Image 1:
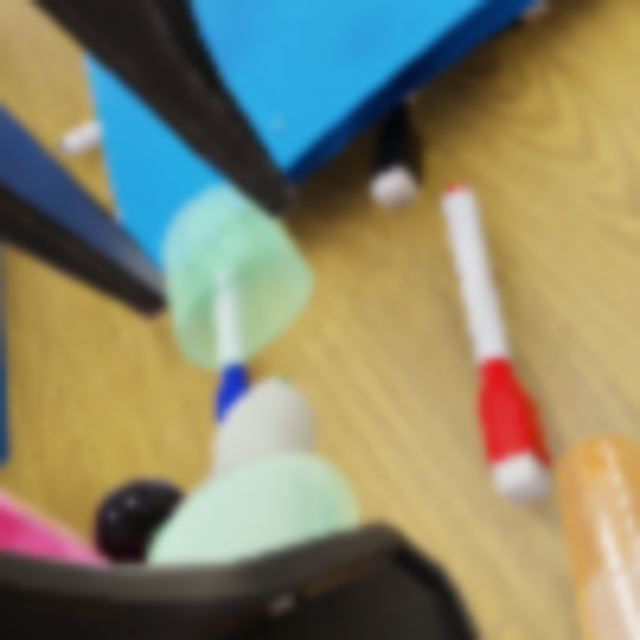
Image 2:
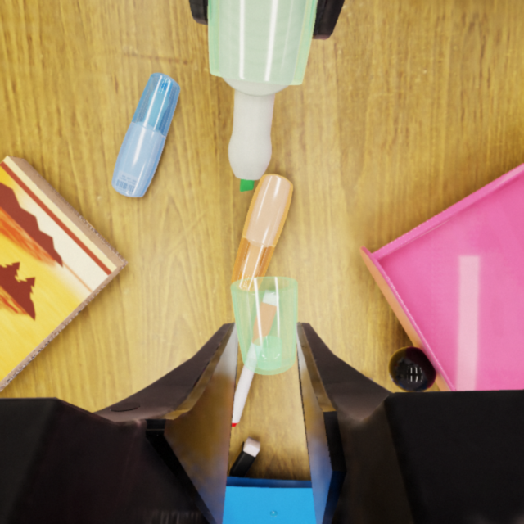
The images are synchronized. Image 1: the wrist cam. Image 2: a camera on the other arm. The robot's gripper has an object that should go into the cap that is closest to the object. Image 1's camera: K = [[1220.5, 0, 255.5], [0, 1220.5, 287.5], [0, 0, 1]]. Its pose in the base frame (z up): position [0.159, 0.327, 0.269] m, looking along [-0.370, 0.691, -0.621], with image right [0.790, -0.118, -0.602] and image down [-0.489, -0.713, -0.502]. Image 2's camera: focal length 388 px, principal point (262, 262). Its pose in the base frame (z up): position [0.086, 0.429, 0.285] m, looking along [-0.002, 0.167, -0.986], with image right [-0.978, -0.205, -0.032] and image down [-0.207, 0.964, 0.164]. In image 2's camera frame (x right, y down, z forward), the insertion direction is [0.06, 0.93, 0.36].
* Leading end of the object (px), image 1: (273, 384)
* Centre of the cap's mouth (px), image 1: (245, 311)
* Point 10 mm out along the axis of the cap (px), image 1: (257, 341)
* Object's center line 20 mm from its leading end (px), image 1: (261, 465)
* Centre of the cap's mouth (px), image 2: (264, 284)
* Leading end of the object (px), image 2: (246, 192)
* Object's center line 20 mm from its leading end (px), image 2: (251, 128)
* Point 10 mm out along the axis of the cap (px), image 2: (262, 259)
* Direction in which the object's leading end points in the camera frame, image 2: [-0.11, 0.83, 0.55]
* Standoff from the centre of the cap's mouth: 36.1 mm
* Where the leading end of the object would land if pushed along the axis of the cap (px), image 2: (254, 294)
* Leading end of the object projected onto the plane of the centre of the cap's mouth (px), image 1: (227, 266)
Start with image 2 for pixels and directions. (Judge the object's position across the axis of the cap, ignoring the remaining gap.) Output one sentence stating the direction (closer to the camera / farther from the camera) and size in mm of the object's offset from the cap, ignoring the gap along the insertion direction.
The object is 8.0 mm closer to the camera.
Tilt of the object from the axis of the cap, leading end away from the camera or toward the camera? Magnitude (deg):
13° away
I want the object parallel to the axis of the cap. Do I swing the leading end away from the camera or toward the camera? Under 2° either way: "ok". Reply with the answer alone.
Toward
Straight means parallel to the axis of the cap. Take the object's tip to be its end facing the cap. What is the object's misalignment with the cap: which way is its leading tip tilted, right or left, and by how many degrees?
Left, 9 degrees
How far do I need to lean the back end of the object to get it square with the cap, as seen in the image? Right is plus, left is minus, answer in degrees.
-9°
